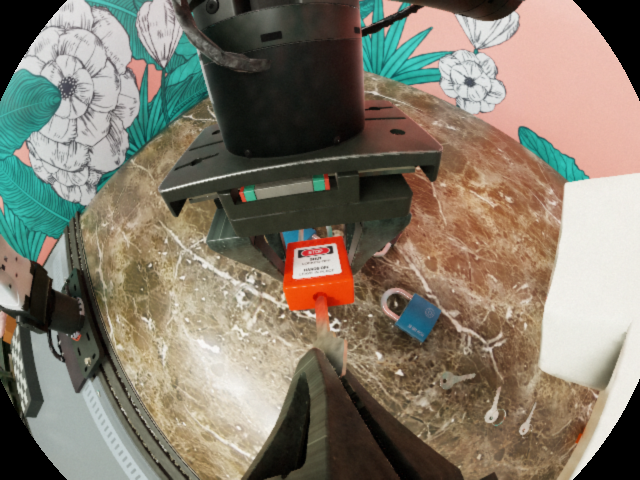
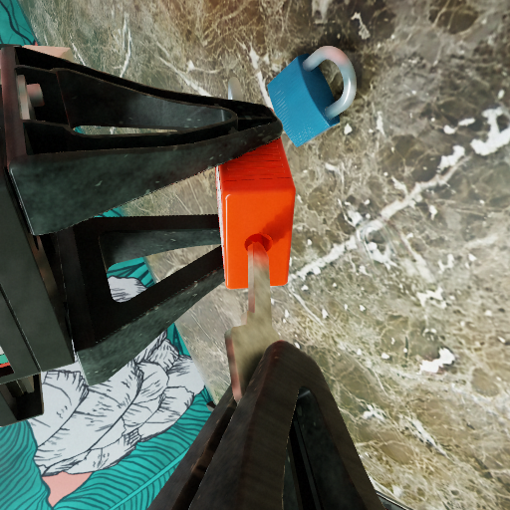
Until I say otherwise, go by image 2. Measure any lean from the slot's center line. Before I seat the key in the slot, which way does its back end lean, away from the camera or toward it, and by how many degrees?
Toward the camera, by 2 degrees.
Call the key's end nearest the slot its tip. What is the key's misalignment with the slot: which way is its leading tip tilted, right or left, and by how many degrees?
Right, 6 degrees
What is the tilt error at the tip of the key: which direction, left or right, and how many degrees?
Right, 6°
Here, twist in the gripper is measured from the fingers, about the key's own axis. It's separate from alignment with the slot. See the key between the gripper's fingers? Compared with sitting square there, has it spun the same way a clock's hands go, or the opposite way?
It has spun the same way as a clock's hands, by 8°.
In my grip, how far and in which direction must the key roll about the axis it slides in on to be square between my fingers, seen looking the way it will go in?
8° counterclockwise
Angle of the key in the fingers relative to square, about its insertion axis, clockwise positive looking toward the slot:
+8°
